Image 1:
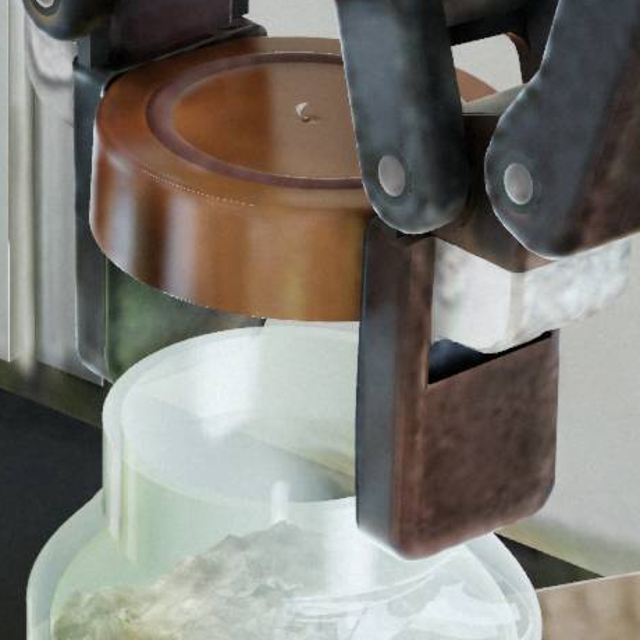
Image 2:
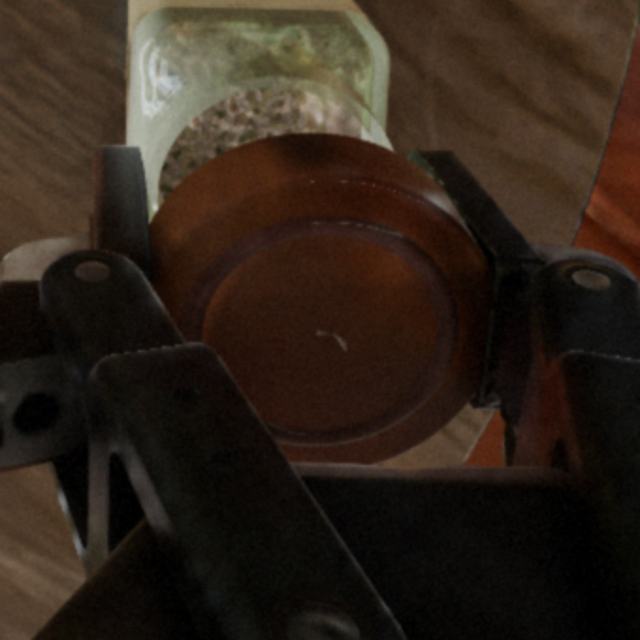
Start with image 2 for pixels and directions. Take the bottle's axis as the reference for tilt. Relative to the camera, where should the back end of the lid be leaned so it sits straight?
Toward the camera

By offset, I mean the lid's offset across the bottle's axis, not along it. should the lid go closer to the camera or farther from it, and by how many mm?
closer to the camera, 3.7 mm

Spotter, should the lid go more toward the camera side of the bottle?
Yes
